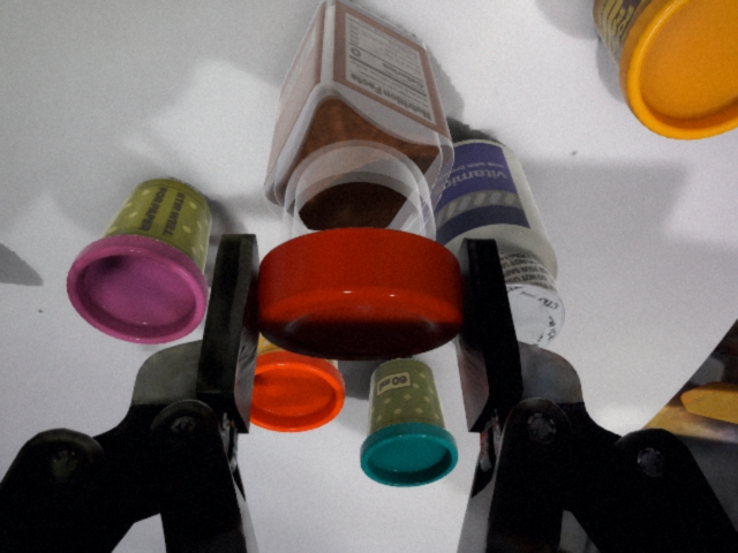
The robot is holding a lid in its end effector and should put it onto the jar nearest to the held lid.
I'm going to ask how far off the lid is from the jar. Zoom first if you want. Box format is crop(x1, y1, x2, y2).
crop(140, 50, 550, 460)
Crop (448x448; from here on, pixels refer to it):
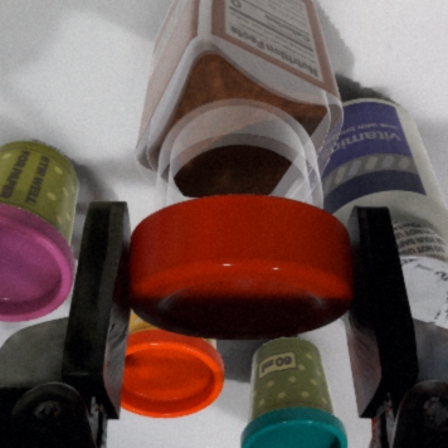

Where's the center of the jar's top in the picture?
(239, 207)

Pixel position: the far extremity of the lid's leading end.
(242, 284)

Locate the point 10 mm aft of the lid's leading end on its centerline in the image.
(240, 291)

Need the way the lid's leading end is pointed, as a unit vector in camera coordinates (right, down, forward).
[-0.01, -0.91, 0.41]

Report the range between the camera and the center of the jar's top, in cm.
14.8 cm

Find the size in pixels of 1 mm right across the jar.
4.4

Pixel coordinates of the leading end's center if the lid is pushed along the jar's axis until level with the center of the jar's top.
(238, 197)

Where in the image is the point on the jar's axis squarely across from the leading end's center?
(240, 256)

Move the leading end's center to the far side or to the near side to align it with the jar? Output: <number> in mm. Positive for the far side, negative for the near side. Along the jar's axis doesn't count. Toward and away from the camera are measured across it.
3.0

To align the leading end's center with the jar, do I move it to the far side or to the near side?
Far side

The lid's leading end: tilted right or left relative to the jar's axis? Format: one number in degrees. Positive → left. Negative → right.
-1.1

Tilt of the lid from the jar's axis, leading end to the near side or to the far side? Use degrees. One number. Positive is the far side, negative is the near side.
-24.2
